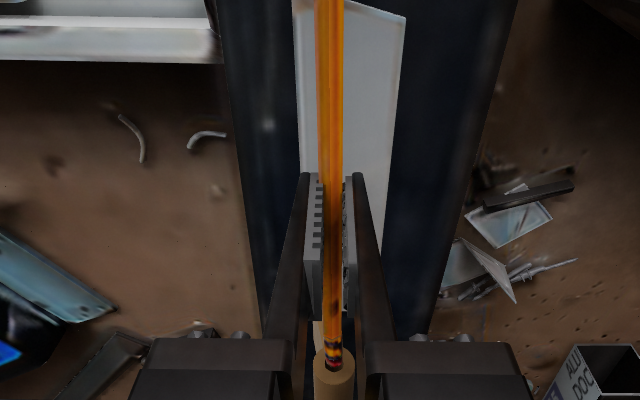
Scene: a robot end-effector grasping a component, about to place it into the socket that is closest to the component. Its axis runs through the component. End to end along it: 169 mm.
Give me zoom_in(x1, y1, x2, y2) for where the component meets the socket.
zoom_in(280, 290, 390, 400)
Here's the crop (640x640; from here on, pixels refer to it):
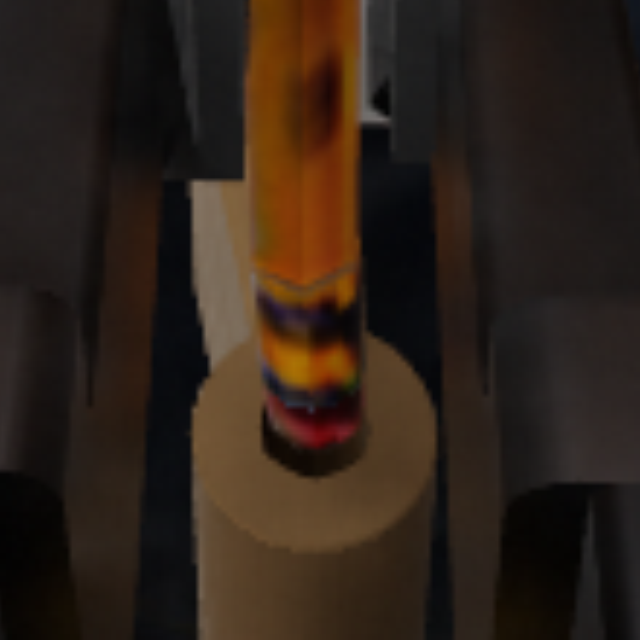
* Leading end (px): [315, 418]
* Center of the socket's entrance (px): [314, 428]
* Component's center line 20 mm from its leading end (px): [310, 267]
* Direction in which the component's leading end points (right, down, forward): [0.04, 0.80, 0.60]
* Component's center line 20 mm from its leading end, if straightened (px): [317, 269]
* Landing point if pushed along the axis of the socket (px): [314, 500]
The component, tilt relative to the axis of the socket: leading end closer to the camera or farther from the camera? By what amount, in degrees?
0°
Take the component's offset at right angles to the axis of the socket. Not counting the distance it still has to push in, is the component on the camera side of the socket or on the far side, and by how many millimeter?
On the camera side, 6.3 mm.
